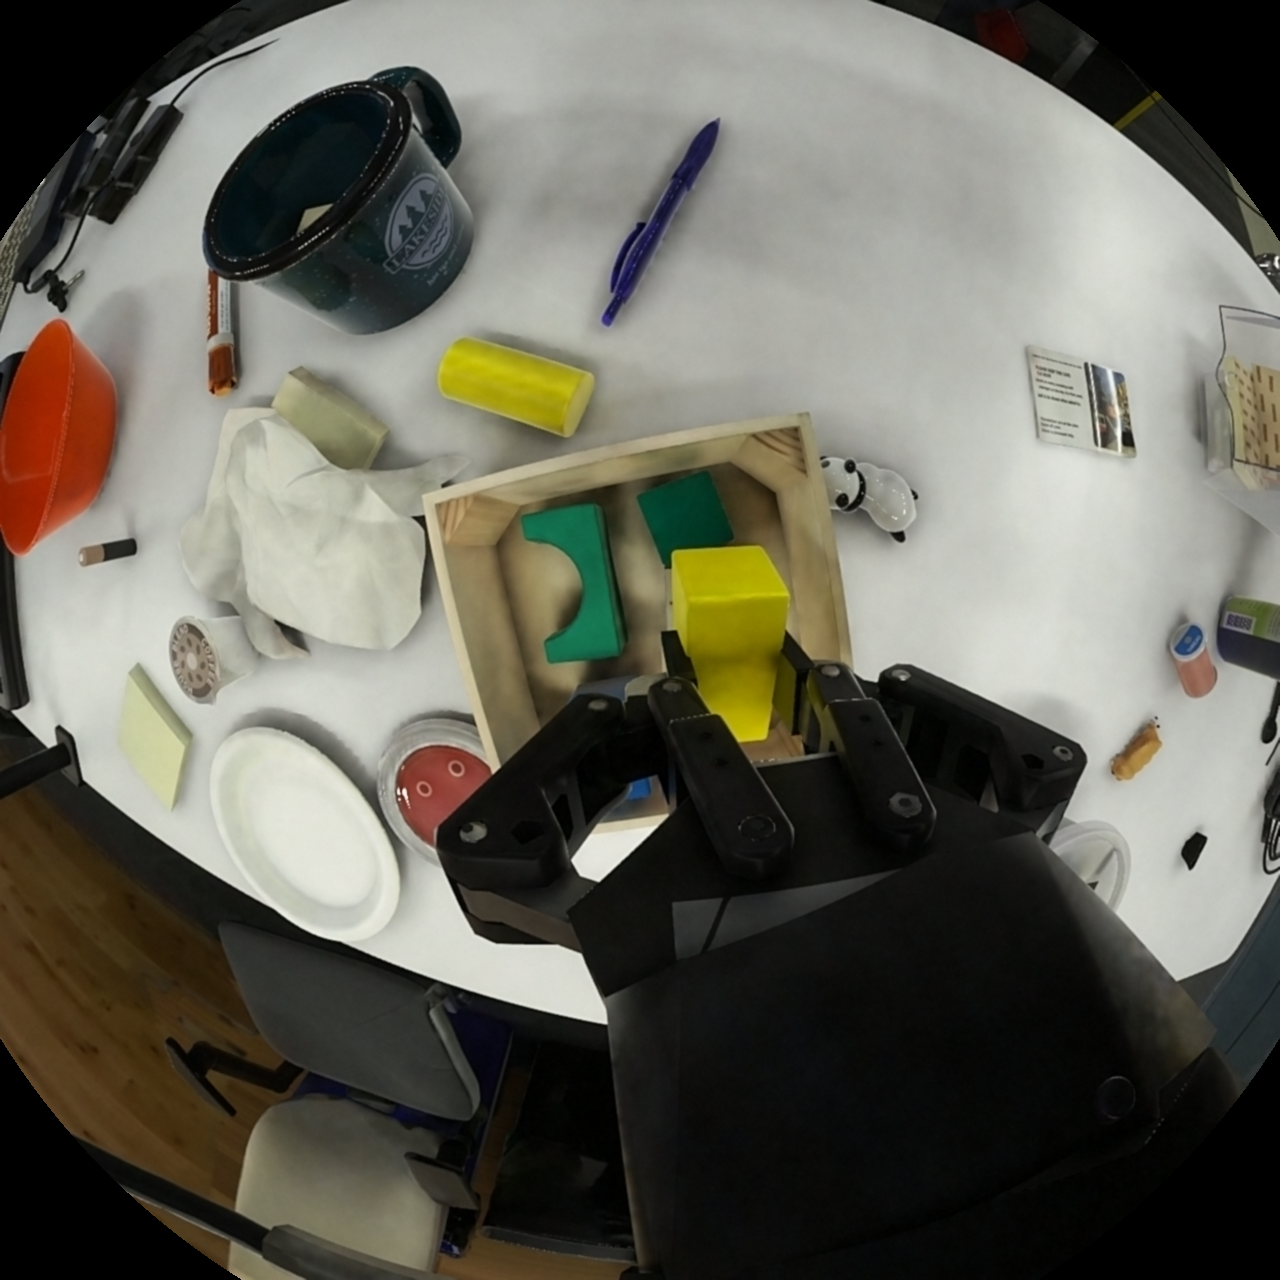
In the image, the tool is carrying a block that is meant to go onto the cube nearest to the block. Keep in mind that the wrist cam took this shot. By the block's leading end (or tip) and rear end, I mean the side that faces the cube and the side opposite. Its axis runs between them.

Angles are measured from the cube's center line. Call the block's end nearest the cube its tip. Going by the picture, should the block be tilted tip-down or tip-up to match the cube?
tip-down
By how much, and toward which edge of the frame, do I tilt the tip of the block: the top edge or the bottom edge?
27° toward the bottom edge
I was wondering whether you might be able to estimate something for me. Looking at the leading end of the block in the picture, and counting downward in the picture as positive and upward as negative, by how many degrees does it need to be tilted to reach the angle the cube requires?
+27°
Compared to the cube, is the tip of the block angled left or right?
Left.
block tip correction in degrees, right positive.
6
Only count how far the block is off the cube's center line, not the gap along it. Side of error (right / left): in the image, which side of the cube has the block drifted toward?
Right
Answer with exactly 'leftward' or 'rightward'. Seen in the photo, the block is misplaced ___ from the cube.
rightward
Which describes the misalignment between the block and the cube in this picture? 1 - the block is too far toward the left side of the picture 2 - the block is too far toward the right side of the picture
2
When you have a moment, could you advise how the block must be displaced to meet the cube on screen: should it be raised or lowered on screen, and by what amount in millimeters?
Raised, 3 mm
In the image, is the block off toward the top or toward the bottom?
Bottom
